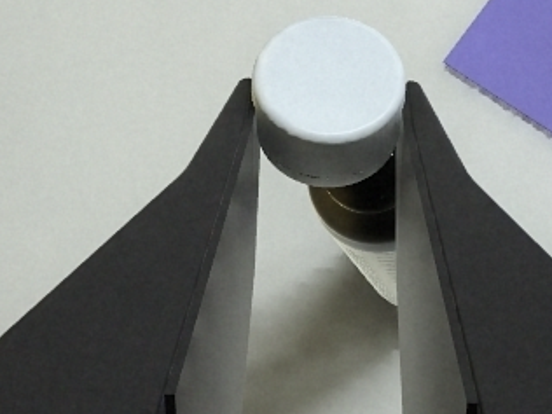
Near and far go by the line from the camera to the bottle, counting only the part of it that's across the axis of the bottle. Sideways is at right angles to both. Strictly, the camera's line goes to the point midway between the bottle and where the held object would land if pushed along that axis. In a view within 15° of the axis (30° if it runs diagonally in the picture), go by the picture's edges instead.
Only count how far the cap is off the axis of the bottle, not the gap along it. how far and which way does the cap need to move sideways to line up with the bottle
2.5 mm right
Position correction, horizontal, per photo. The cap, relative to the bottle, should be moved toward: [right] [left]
Right
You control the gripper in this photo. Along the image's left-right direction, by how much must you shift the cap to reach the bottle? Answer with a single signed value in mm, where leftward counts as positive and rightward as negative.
-2.5 mm
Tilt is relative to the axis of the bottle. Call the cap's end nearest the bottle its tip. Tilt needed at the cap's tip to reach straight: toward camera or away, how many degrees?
Away, 4°
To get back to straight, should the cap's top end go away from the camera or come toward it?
Toward
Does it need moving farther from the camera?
No.
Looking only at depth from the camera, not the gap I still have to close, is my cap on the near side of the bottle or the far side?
It's on the far side.
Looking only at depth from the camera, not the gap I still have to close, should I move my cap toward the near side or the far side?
Toward the near side.
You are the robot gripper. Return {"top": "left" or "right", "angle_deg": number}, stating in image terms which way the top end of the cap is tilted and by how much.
{"top": "right", "angle_deg": 16}
